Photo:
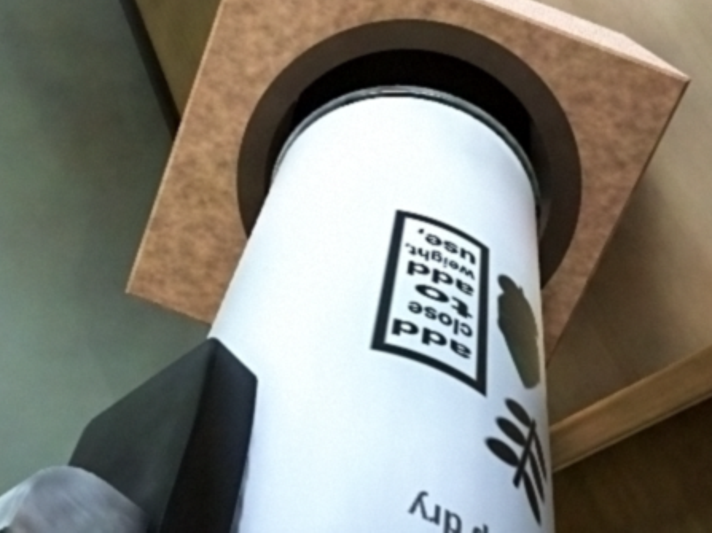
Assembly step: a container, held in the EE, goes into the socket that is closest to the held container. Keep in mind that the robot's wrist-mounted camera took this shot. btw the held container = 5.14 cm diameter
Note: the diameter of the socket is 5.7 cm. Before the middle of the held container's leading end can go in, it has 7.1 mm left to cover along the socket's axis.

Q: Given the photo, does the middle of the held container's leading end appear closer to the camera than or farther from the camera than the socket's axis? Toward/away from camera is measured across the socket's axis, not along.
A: Farther
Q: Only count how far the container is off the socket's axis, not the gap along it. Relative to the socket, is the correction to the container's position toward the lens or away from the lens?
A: Toward the lens
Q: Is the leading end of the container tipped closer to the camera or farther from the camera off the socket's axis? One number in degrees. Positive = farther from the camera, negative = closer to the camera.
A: -14
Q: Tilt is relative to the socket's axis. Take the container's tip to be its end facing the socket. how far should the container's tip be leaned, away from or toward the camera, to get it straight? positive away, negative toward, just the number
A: +14°
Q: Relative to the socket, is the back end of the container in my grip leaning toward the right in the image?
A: No
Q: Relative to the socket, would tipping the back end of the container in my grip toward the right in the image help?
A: Yes
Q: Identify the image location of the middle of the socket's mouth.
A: (405, 190)
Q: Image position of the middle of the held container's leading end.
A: (402, 206)
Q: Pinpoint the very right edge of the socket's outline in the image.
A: (550, 202)
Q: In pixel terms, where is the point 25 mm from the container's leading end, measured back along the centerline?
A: (388, 285)
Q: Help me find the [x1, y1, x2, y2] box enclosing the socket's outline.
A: [264, 50, 551, 321]
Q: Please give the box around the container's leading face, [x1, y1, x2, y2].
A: [272, 85, 540, 312]
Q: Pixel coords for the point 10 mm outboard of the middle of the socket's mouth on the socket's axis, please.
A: (403, 206)
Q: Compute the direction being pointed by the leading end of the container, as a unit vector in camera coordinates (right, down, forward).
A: [0.18, -0.48, 0.86]
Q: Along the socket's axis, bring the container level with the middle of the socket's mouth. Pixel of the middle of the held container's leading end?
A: (403, 195)
